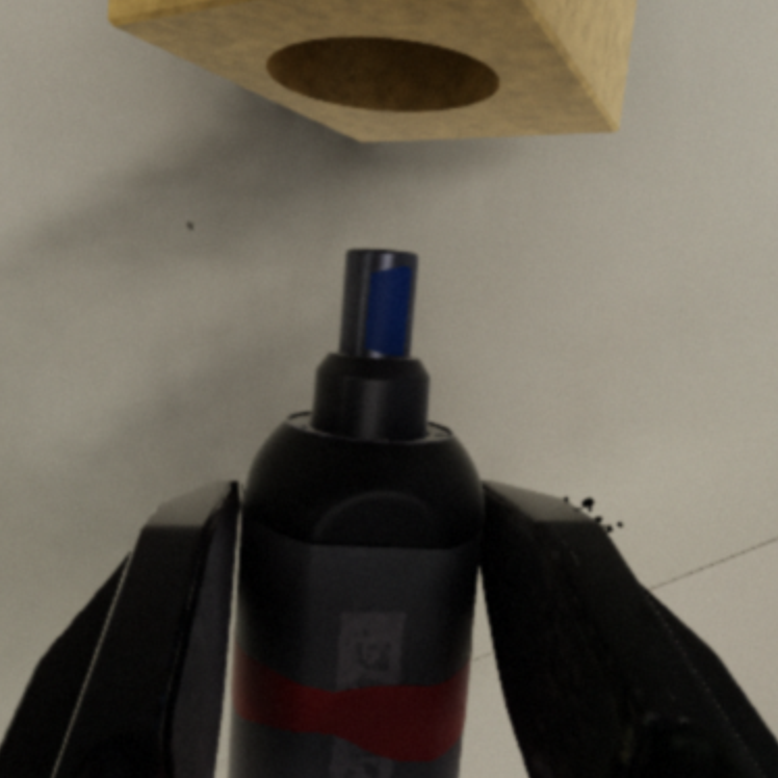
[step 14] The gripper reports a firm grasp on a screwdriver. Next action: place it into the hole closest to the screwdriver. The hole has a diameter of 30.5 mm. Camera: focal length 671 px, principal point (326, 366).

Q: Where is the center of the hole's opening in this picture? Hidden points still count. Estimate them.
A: (381, 80)
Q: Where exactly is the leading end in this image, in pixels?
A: (382, 251)
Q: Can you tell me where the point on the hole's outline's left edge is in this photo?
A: (267, 71)
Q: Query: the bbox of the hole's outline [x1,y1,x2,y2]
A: [266, 36, 499, 111]
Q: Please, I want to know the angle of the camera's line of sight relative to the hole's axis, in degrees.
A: 73.5°
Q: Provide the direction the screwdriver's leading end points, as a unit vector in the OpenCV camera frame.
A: [0.07, -0.99, -0.12]
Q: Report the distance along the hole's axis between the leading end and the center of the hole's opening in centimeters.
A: 2.21 cm
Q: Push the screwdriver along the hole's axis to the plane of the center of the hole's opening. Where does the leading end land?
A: (398, 87)
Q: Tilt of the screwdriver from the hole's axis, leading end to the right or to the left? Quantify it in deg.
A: Left, 1.0°
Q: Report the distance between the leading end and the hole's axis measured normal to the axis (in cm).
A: 0.34 cm
